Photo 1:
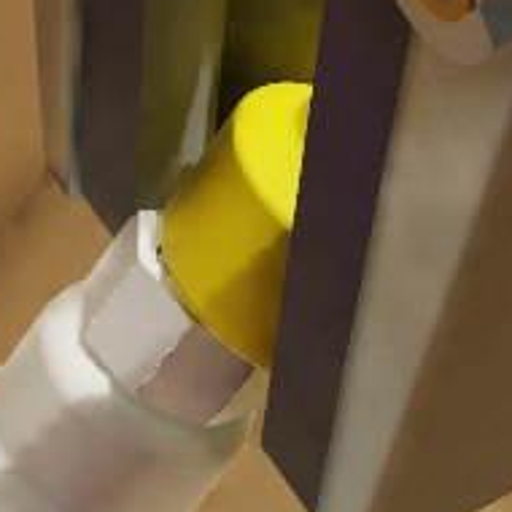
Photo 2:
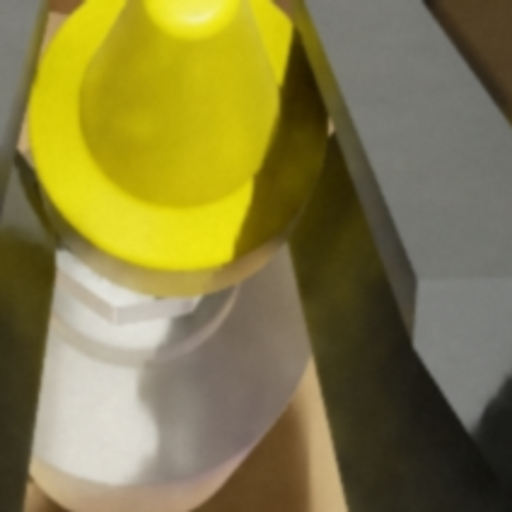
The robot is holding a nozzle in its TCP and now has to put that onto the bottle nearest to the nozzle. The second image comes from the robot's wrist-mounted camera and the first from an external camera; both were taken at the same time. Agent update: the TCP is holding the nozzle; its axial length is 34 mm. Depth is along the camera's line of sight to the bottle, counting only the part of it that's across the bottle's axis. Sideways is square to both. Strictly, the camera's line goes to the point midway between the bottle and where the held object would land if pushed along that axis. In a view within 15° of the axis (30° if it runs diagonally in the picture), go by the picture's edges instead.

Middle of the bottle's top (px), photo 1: [227, 270]
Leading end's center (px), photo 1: [277, 292]
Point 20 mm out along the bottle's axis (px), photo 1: [381, 67]
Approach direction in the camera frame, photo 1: [-0.53, 0.62, 0.58]
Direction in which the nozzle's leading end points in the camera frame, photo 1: [-0.53, 0.62, 0.58]
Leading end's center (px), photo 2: [174, 163]
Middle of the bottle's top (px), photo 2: [137, 203]
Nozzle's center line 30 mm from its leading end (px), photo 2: [189, 12]
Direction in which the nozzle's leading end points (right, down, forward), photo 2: [-0.01, 0.01, 1.00]
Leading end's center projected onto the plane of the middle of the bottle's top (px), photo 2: [174, 165]
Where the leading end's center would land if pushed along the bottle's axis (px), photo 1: [273, 296]
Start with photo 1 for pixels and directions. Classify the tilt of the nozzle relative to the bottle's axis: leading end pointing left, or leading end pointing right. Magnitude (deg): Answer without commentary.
Right, 0.2°
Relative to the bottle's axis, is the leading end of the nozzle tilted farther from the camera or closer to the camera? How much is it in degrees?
Farther, 0.2°
